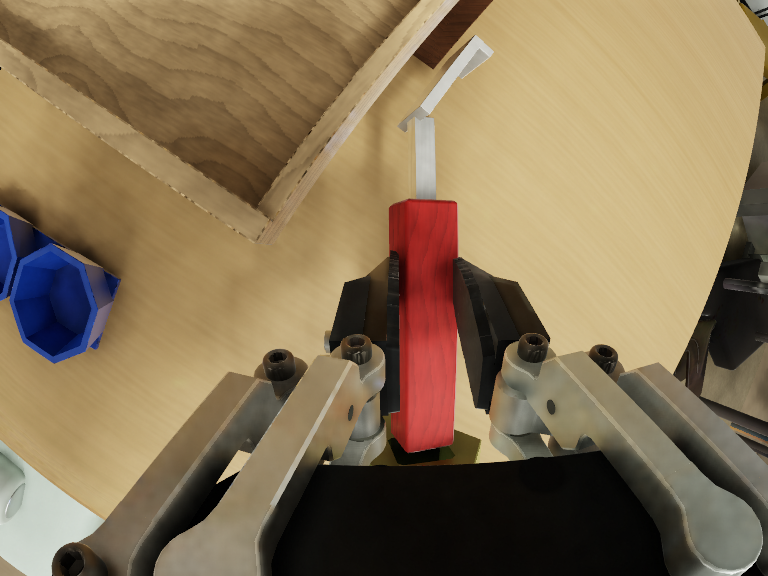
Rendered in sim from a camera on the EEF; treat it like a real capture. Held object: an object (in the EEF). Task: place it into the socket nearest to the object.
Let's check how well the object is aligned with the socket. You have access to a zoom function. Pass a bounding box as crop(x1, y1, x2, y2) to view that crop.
crop(310, 220, 580, 490)
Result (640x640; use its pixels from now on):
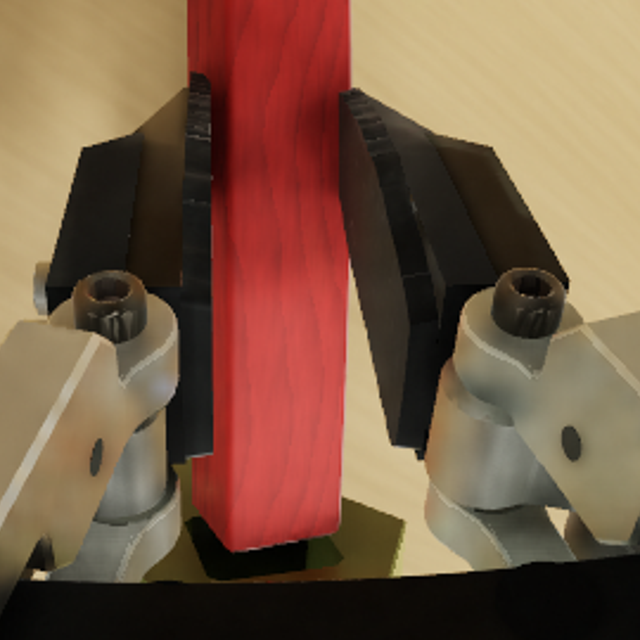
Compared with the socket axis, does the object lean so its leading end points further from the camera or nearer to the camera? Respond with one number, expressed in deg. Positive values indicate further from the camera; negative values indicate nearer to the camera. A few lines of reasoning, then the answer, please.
If it were straight, the object would be seen about 62° from end-on
It's seen about 62° from end-on
Its tail end leans 62 - 62 = 0°
Answer: 0
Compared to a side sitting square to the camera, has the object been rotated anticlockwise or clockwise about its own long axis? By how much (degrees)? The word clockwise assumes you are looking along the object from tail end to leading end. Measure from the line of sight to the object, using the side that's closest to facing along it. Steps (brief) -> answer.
Across its leading end, its midline runs from [206, 531] to [318, 511]
Square to the camera, that would run from [203, 520] to [323, 522]
So it's rolled about 23° anticlockwise
Answer: 23° anticlockwise
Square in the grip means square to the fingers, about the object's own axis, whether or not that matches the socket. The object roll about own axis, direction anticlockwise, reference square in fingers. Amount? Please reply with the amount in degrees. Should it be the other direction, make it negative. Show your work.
Across its leading end, its midline runs from [206, 531] to [318, 511]
Square in the fingers, that would run from [203, 522] to [323, 520]
So it's rolled about 19° anticlockwise
Answer: 19
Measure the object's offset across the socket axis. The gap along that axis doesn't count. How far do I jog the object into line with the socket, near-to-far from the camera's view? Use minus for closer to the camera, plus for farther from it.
-2.0 mm
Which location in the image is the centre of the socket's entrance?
[261, 540]
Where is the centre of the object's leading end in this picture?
[263, 521]
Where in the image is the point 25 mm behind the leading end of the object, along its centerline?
[266, 366]
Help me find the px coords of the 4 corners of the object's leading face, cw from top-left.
[188, 505], [294, 488], [344, 537], [227, 559]
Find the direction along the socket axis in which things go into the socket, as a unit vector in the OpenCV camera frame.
[0.02, 0.99, 0.11]
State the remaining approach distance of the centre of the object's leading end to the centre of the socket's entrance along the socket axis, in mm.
2.2 mm
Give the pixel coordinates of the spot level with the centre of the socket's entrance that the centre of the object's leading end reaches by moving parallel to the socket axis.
[263, 534]
